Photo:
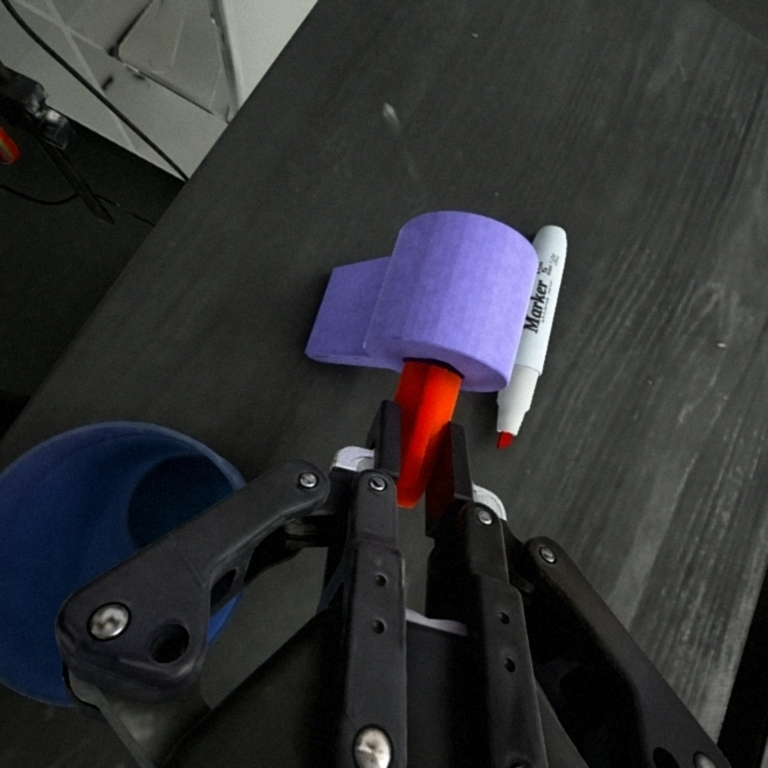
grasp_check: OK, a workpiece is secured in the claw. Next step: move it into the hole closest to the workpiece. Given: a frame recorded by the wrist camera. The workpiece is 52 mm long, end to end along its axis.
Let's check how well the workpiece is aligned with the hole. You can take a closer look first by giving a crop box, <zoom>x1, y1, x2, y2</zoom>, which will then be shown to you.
<zoom>340, 330, 540, 530</zoom>
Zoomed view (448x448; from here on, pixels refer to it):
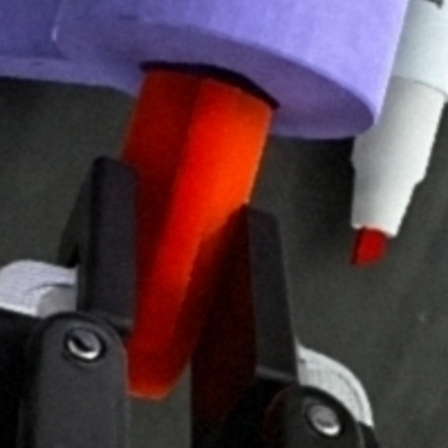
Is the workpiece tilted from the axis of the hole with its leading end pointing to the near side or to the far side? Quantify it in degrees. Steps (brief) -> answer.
If it were straight, the workpiece would be seen about 76° from end-on
It's seen about 74° from end-on
Its tail end leans 76 - 74 = 2° to the near side, so its leading end points to the far side
Answer: Far side, 2°
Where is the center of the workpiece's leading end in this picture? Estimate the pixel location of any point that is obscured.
(209, 91)
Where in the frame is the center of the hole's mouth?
(209, 84)
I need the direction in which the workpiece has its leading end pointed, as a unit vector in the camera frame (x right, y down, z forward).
[0.29, -0.93, 0.22]
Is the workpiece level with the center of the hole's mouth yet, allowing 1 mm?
Yes
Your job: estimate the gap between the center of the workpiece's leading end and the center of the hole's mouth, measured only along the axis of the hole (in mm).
0.7 mm
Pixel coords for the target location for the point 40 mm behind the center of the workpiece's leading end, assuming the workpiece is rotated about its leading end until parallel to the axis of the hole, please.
(144, 319)
